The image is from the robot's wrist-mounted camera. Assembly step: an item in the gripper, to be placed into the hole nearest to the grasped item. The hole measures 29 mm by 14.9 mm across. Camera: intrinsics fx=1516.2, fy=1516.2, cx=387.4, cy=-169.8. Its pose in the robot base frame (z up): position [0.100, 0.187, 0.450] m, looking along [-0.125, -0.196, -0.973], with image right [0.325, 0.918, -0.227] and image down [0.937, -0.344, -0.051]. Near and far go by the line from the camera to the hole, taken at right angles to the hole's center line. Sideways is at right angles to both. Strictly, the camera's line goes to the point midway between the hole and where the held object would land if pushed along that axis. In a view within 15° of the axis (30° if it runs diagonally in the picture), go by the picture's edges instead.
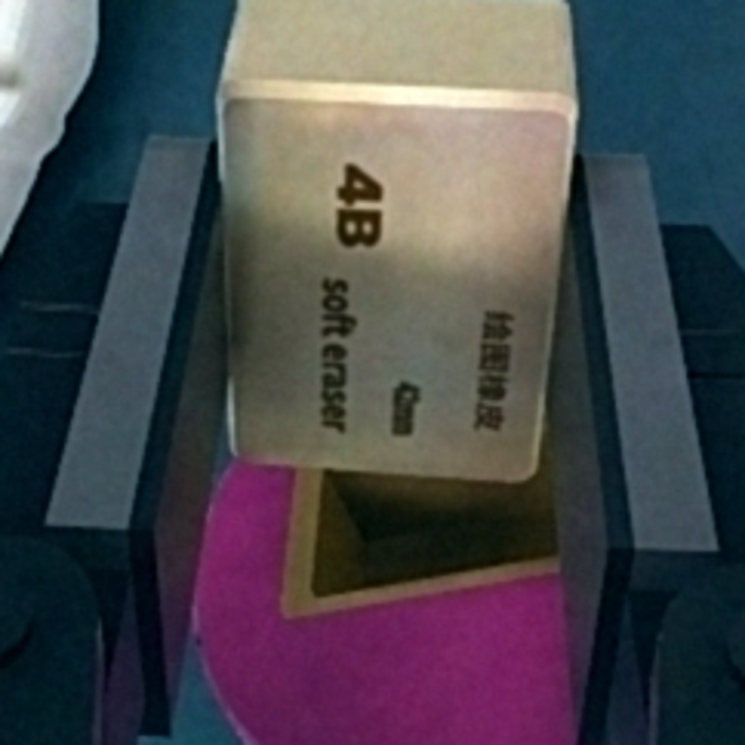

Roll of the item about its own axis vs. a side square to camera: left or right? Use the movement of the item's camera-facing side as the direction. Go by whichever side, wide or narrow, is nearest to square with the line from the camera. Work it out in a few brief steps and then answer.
Across its leading end, its midline runs from (241, 412) to (533, 427)
Square to the camera, that would run from (241, 417) to (533, 422)
So it's rolled about 2° left
Answer: left

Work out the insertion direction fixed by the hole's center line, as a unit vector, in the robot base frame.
[0.83, -0.07, -0.56]

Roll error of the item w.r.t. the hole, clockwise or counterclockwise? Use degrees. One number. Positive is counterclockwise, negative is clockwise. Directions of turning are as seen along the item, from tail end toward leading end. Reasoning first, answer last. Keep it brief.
Across its leading end, its midline runs from (241, 412) to (533, 427)
Matched to the hole, that would run from (241, 413) to (533, 426)
So it's rolled about 0°
Answer: 0

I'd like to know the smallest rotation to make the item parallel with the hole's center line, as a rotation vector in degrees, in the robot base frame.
[11, -2, 17]

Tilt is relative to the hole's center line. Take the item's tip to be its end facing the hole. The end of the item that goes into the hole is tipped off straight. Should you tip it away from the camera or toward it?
toward

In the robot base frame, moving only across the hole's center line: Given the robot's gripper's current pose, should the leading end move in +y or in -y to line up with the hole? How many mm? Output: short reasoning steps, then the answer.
Move right ≈ 1.8 mm, along [-0.16, 0.93, -0.34]
Move away from the camera ≈ 4.2 mm, along [-0.54, -0.37, -0.76]
y: 1.8 × 0.93 + 4.2 × -0.37 = 0.1 mm
Answer: +y, 0.1 mm

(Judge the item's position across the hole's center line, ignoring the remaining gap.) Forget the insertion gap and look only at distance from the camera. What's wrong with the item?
Too close to the camera.

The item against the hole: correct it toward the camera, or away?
away

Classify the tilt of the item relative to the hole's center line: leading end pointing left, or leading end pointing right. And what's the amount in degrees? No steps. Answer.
left, 18 deg

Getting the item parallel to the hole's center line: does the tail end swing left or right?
left

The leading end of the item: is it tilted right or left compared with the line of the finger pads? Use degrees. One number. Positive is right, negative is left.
1

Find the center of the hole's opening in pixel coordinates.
(452, 505)

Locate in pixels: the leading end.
(387, 420)

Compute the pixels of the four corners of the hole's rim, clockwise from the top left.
(322, 467), (589, 415), (600, 548), (309, 599)

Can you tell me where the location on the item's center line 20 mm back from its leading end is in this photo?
(390, 261)

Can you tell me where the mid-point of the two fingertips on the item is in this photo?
(391, 286)

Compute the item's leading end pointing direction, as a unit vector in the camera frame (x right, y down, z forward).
[-0.01, 0.86, 0.51]

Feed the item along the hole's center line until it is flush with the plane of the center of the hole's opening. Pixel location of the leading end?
(453, 547)

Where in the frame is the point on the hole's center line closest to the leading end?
(389, 379)
